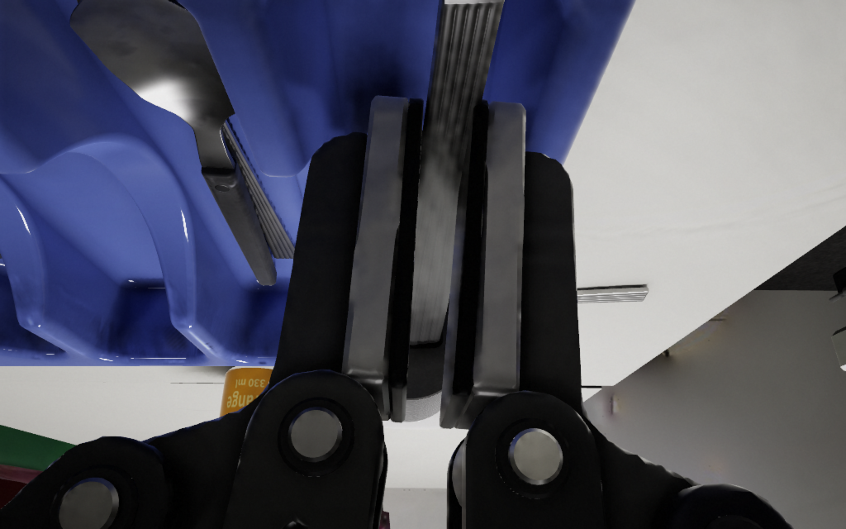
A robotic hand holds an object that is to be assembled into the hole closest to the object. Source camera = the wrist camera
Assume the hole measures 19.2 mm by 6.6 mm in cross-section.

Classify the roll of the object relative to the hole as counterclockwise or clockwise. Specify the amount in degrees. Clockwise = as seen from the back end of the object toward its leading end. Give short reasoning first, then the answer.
Across its leading end, its midline runs from (388, 345) to (439, 340)
Matched to the hole, that would run from (388, 342) to (439, 343)
So it's rolled about 7° counterclockwise
So: counterclockwise, 7°
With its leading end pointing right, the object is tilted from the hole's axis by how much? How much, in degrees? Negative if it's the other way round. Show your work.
Leading end at (414, 343)
50 mm back along its center line: (425, 265)
If it were straight, that would be at (420, 269)
The difference has a component of 5.4 px right
At about 4.96 px/mm, that's 5.4 / 4.96 = 1.1 mm
Its back end leans asin(1.1 / 50) = 1° that way, so its leading end points left
So: -1
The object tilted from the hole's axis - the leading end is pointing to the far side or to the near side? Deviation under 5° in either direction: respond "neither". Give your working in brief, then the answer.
Leading end at (414, 343)
50 mm back along its center line: (425, 265)
If it were straight, that would be at (420, 269)
The difference has a component of 4.4 px to the far side
At about 4.5 px/mm, that's 4.4 / 4.5 = 1.0 mm
Its back end leans asin(1.0 / 50) = 1° that way, so its leading end points to the near side
So: neither
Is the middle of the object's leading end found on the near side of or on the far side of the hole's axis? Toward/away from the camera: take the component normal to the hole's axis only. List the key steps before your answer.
Leading end at (414, 343), hole at (409, 337)
Gap along the axis ≈ 1.2 mm
Pushed straight in, it lands at (413, 344)
Its miss has a component of 7.0 px to the near side
Scale that way ≈ 3.4 px/mm
Offset = 7.0 / 3.4 = 2.1 mm
So: near side
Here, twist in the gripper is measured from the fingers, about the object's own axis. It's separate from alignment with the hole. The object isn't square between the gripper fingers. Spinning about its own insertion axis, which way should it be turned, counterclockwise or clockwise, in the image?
clockwise
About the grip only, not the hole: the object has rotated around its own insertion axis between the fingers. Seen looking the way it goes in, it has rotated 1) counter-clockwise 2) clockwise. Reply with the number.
1
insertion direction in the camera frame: [-0.04, 0.42, 0.91]
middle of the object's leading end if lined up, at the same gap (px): (409, 336)
